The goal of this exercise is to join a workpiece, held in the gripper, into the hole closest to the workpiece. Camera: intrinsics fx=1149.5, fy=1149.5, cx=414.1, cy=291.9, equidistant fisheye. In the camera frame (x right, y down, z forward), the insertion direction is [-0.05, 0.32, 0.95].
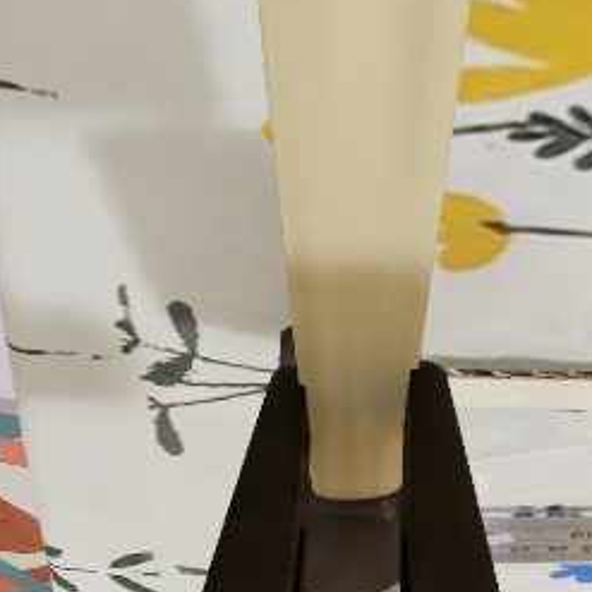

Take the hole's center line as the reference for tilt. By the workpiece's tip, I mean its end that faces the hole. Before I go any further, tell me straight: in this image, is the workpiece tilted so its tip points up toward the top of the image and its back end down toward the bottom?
No
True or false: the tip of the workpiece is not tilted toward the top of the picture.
True
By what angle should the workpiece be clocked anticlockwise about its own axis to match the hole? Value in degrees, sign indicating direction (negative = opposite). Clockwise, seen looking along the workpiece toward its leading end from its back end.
-7
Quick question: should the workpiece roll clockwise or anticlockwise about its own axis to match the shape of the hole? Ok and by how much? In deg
7° clockwise
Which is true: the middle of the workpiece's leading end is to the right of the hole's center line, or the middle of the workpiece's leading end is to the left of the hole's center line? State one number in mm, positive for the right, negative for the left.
+2.5
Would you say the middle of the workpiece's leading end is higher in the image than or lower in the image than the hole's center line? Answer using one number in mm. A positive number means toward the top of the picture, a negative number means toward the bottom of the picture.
+1.6
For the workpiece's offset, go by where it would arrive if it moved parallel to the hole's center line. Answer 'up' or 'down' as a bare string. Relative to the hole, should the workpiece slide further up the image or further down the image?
down
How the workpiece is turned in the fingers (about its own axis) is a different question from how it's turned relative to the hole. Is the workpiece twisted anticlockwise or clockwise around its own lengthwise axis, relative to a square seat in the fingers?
anticlockwise
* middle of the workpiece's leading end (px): (356, 493)
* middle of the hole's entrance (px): (338, 506)
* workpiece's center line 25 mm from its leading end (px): (357, 437)
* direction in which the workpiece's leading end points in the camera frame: [-0.05, 0.43, 0.90]
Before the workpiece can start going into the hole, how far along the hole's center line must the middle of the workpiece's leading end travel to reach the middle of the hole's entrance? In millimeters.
Hard to tell when looking along the axis: roughly 0 to 10 mm. A look from the side would settle it.
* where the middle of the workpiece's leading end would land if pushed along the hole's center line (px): (356, 495)
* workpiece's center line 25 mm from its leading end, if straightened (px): (356, 461)
